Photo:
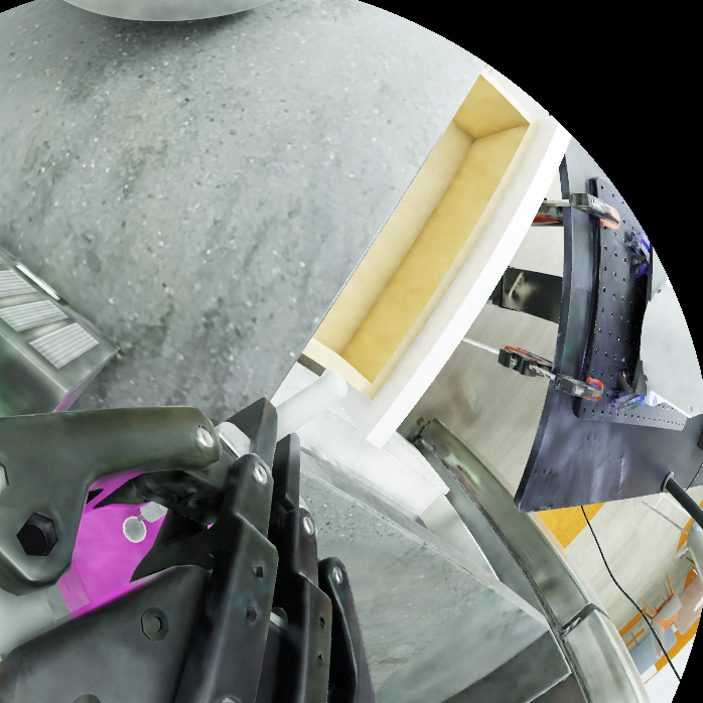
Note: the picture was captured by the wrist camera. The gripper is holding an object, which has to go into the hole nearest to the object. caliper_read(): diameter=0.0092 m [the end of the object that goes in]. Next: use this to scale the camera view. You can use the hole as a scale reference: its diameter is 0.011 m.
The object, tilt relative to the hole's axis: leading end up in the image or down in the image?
down
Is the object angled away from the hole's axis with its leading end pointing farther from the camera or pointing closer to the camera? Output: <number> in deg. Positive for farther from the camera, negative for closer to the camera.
-17
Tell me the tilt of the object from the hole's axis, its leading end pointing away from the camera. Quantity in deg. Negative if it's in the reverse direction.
-17
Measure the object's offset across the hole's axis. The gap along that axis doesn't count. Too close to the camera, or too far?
Too close.
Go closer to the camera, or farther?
Farther.
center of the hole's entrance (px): (134, 529)
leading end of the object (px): (138, 519)
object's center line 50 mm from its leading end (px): (224, 460)
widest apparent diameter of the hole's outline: 23 px
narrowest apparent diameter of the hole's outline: 19 px
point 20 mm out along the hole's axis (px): (156, 518)
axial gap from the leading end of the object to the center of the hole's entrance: 10.9 mm
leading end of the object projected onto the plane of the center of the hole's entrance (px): (126, 525)
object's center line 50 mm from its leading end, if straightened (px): (210, 482)
